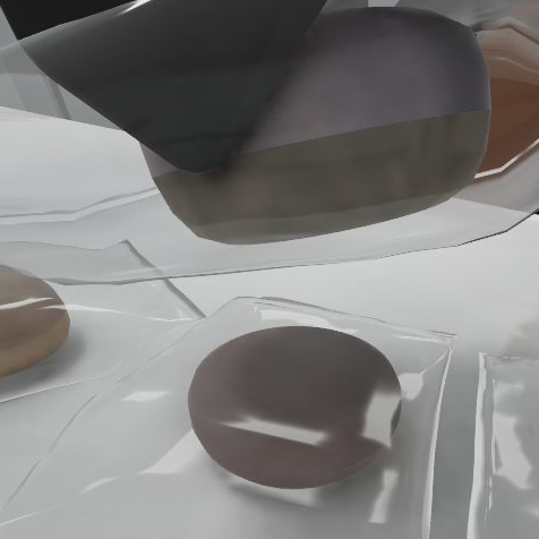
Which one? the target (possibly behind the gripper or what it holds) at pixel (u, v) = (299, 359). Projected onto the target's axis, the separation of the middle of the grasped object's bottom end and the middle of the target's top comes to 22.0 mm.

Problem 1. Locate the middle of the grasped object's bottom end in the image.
(335, 229)

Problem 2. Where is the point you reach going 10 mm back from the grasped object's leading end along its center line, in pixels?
(317, 141)

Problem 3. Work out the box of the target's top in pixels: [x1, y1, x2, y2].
[68, 288, 441, 491]

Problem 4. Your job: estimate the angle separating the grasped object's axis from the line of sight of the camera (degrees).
83

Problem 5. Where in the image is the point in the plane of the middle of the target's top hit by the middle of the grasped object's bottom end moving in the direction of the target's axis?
(334, 358)

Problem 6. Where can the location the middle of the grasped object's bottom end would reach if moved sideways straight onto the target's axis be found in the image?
(289, 226)

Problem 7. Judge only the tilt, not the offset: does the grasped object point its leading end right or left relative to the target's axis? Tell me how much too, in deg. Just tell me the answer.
14° right

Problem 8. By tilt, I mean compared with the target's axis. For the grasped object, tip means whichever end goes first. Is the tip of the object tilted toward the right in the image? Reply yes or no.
yes

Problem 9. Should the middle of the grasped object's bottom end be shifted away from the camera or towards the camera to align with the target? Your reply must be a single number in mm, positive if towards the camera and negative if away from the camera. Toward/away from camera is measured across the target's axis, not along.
0.5

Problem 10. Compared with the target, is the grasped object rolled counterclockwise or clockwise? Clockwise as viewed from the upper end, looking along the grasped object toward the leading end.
Clockwise

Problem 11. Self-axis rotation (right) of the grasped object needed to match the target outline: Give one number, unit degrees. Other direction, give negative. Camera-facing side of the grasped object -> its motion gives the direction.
2

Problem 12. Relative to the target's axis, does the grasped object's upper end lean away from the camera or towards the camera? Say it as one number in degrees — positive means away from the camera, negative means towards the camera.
7

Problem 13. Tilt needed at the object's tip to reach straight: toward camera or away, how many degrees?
Away, 7°

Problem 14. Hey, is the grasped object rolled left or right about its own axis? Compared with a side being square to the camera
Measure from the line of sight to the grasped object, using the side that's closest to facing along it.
Left
